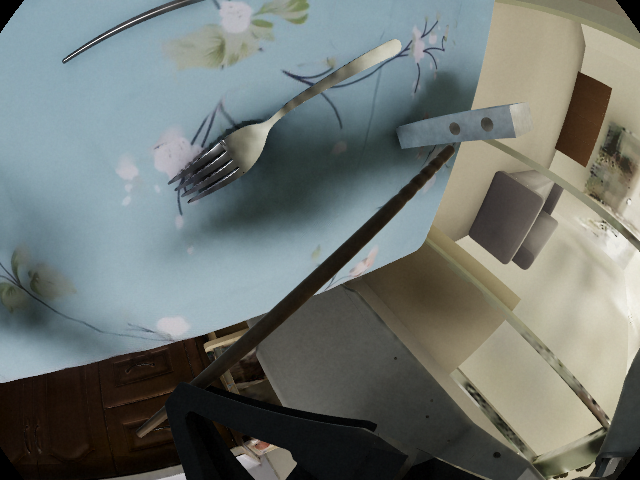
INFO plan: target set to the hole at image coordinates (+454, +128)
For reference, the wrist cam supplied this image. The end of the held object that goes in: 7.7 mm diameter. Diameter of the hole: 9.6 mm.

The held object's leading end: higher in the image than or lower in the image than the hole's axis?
lower
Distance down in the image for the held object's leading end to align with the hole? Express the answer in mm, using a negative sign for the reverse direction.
-12.5
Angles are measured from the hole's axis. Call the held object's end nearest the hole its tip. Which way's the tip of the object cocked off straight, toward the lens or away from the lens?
Away
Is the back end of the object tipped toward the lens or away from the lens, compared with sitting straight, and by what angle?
Toward the lens, 5°
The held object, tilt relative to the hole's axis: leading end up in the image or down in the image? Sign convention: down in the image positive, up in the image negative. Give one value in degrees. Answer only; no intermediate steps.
-12
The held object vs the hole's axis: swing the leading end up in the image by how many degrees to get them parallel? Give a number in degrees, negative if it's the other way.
-12
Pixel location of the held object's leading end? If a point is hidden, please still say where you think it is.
[450, 149]
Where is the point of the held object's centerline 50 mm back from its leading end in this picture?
[414, 185]
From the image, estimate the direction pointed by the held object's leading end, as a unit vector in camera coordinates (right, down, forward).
[0.71, -0.62, 0.34]
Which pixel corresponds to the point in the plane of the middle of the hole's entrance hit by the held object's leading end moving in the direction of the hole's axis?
[460, 145]
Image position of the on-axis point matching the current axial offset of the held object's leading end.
[444, 132]
